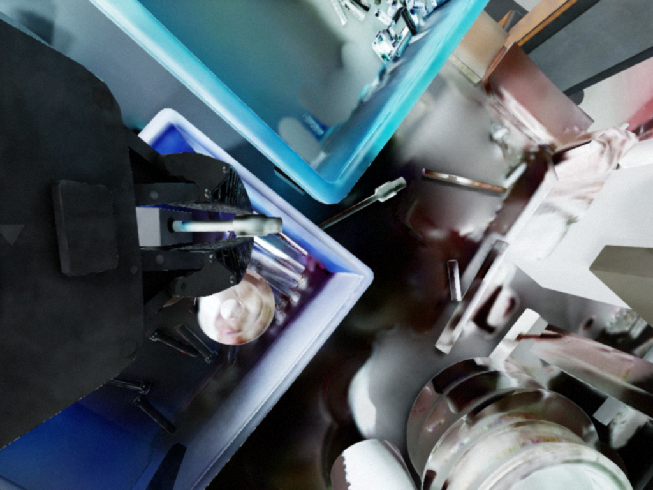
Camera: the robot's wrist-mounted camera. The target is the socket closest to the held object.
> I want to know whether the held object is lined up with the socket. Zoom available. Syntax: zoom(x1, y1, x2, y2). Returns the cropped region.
zoom(150, 170, 250, 270)
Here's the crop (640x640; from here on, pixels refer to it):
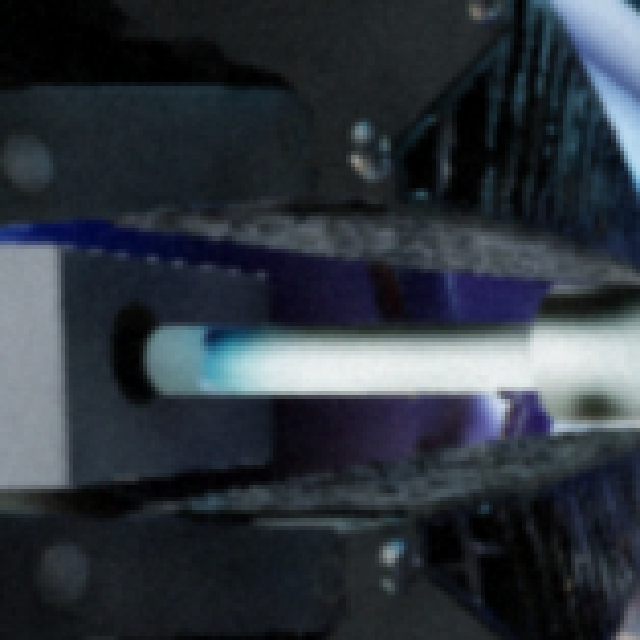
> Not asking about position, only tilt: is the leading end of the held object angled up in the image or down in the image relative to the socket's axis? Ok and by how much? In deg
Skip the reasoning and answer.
Down, 1°
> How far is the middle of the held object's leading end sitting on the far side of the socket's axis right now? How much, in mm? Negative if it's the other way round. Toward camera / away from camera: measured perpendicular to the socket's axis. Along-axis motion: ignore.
3
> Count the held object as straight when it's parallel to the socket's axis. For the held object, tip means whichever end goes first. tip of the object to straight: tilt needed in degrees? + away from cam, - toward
-11°
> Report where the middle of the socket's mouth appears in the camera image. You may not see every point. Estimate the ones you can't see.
(138, 354)
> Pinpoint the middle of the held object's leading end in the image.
(168, 361)
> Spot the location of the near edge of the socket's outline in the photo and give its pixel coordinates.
(110, 354)
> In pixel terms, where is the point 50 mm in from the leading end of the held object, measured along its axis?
(545, 356)
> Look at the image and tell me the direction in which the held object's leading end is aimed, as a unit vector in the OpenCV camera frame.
[-1.00, 0.01, 0.06]
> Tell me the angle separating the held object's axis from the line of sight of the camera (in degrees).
55°
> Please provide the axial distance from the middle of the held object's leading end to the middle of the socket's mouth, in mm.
2 mm
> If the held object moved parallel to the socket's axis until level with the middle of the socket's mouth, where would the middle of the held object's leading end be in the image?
(148, 361)
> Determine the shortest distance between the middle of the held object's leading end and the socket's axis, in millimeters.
3 mm
